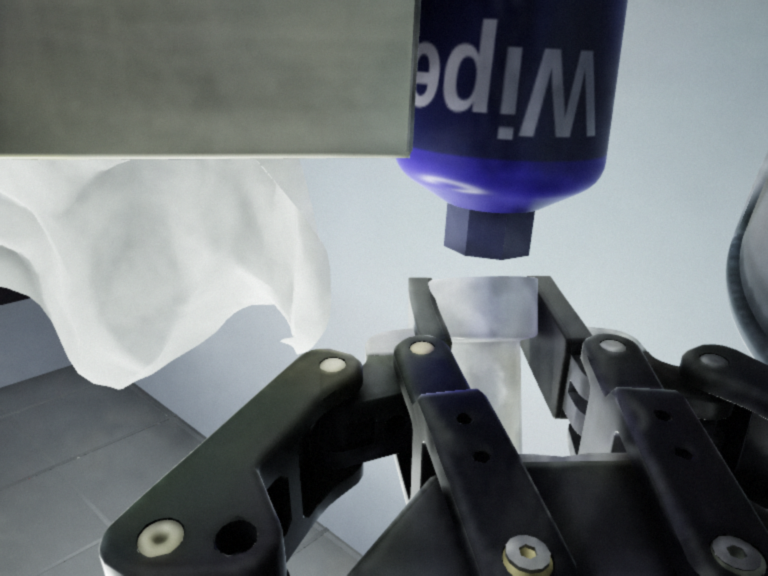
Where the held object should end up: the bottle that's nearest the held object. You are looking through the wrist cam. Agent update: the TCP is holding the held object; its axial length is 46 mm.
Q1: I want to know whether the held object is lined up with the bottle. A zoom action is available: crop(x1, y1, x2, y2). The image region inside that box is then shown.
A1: crop(360, 170, 620, 430)
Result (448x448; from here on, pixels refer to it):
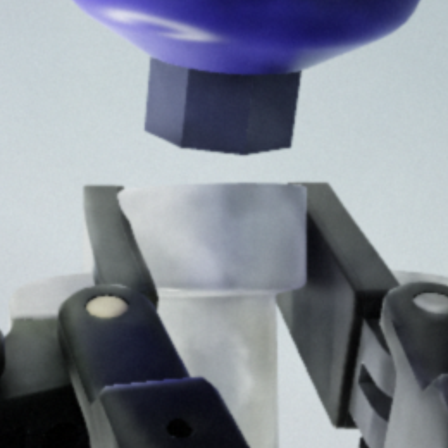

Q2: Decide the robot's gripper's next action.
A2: Swing the held object's back end 8° left and 23° away from the camera, pivoting on its leading end. Then slide it straight on.
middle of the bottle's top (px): (219, 130)
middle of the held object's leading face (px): (210, 189)
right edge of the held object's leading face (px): (306, 186)
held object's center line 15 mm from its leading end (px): (213, 287)
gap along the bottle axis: 9 mm
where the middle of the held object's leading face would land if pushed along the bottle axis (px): (217, 131)
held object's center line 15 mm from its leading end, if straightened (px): (201, 278)
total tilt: 25°
